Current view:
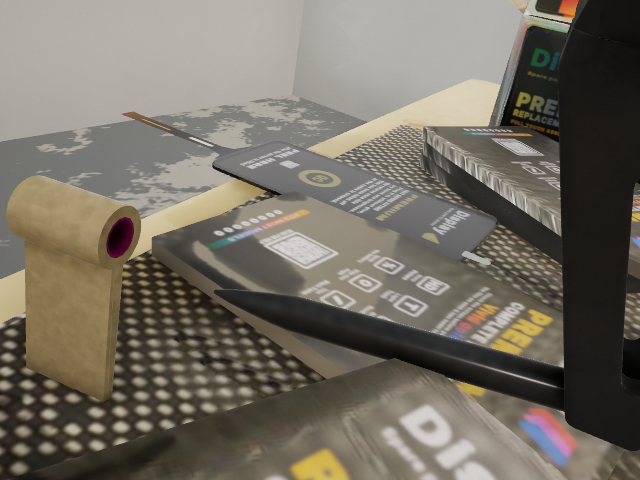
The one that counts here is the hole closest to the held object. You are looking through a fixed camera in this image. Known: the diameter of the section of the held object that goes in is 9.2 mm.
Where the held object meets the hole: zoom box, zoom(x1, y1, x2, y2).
zoom(30, 140, 300, 410)
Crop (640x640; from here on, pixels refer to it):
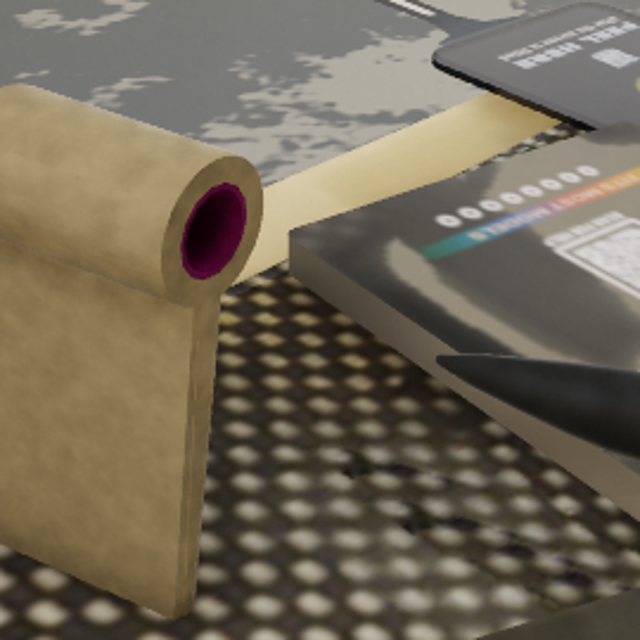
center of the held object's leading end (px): [438, 359]
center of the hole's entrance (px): [214, 231]
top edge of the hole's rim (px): [231, 190]
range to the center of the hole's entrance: 16.7 cm
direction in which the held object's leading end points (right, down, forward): [-0.92, -0.21, 0.32]
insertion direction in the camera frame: [-0.92, -0.29, 0.25]
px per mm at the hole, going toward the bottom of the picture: 8.8
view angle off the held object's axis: 63°
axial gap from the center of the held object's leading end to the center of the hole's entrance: 29.6 mm
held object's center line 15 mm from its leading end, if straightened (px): [560, 403]
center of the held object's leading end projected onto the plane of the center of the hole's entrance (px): [215, 278]
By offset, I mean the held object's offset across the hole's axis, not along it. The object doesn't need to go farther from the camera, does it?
No, it doesn't.
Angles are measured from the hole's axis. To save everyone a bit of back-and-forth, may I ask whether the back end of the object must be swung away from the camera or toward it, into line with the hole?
Away
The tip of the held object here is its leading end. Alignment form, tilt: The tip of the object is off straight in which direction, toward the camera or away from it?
The tip is off straight by 5° away from the camera.
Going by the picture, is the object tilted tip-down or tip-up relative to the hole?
tip-down
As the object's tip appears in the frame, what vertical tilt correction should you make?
Tip tilted up
